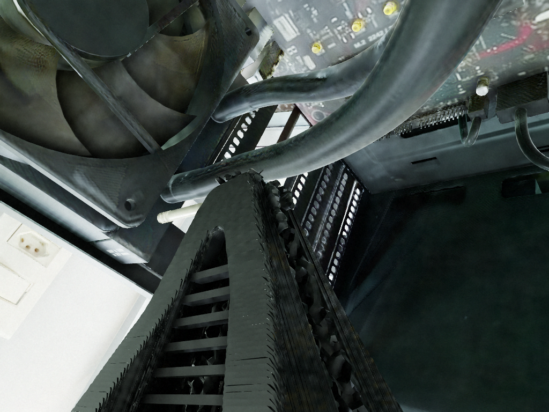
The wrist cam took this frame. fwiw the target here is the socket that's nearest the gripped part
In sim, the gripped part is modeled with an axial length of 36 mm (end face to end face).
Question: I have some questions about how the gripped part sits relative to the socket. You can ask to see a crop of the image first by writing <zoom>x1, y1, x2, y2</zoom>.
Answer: <zoom>90, 140, 220, 270</zoom>
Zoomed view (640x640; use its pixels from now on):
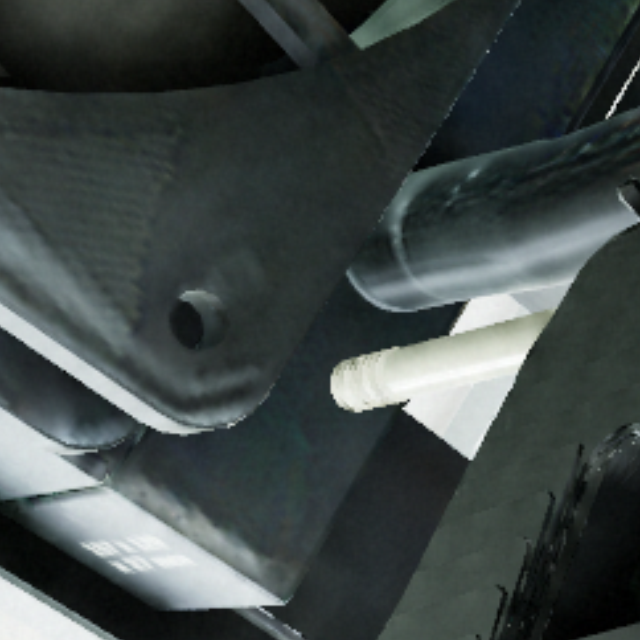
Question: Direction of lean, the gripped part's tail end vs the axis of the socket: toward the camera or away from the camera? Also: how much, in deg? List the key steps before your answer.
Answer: If it were straight, the gripped part would be seen about 29° from end-on
It's seen about 30° from end-on
Its tail end leans 30 - 29 = 1° away from the camera, so its leading end points toward the camera
Answer: away, 1°
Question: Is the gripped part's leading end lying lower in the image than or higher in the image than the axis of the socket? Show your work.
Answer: Leading end at (350, 386), socket at (199, 320)
Gap along the axis ≈ 14.4 mm
Pushed straight in, it lands at (250, 409)
Its miss has a component of 99.3 px down in the image
Scale that way ≈ 14.17 px/mm
Offset = 99.3 / 14.17 = 7.0 mm
Answer: lower
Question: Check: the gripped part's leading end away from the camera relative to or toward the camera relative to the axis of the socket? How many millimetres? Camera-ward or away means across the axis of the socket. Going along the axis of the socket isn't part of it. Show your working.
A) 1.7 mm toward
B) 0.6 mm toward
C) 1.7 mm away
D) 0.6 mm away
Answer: Leading end at (350, 386), socket at (199, 320)
Gap along the axis ≈ 14.4 mm
Pushed straight in, it lands at (250, 409)
Its miss has a component of 23.6 px away from the camera
Scale that way ≈ 13.5 px/mm
Offset = 23.6 / 13.5 = 1.7 mm
Answer: C
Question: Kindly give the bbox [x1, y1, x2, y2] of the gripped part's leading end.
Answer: [326, 360, 374, 412]
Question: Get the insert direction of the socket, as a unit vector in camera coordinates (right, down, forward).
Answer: [-0.70, 0.14, 0.70]
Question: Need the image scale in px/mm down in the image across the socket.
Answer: 14.3
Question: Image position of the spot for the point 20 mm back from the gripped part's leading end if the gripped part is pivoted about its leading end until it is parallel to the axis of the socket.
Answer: (519, 347)
